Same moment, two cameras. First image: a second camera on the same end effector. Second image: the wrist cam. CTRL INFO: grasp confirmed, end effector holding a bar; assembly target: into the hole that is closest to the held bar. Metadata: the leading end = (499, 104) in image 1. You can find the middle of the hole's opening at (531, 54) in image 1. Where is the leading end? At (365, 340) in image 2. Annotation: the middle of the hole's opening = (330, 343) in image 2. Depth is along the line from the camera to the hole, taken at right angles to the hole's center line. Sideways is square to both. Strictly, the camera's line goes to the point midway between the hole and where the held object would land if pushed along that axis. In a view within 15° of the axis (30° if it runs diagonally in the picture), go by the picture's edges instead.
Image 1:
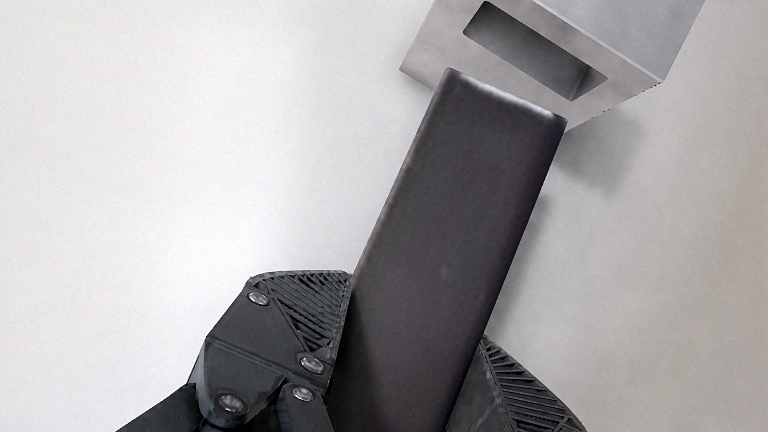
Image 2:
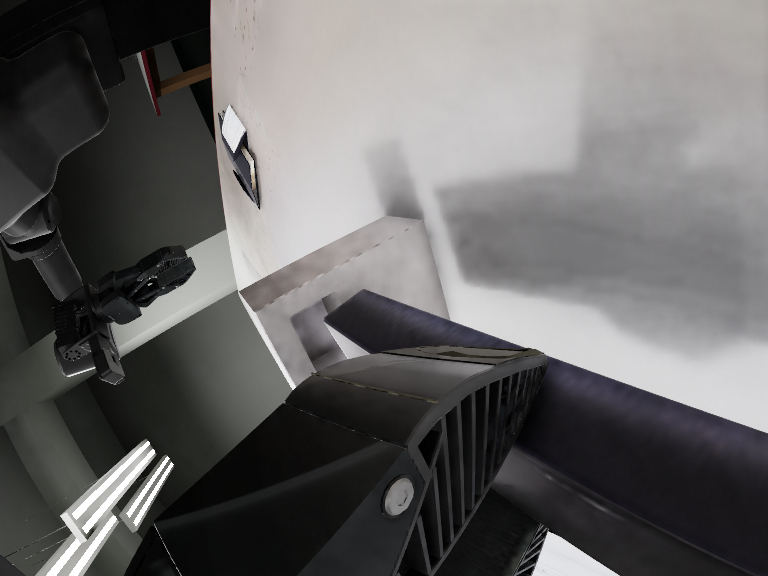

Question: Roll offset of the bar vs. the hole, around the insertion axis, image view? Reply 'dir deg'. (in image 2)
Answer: ccw 7
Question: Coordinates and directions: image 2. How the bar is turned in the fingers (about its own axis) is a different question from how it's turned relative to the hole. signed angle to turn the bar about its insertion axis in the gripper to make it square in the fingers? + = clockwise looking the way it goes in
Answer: +5°
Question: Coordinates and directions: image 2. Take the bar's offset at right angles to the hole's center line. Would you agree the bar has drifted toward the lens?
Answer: No
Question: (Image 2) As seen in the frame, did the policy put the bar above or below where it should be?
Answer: Above
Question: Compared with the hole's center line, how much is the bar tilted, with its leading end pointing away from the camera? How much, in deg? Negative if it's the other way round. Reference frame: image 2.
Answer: 6
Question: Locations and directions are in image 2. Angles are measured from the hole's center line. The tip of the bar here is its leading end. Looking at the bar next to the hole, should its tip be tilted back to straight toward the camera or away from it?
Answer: Its tip should be tilted back toward the camera.
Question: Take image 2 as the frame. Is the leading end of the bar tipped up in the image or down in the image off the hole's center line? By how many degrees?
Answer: Down, 1 degree
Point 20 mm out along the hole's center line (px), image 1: (501, 108)
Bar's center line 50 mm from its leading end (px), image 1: (440, 243)
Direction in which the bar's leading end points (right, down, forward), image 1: [0.40, -0.90, 0.17]
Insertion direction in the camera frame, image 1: [0.49, -0.86, 0.15]
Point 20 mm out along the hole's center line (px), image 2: (350, 359)
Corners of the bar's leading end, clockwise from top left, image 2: (320, 318), (363, 287), (404, 358), (367, 388)
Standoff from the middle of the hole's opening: 14 mm
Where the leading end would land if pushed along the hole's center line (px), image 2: (350, 329)
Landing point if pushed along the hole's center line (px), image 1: (519, 68)
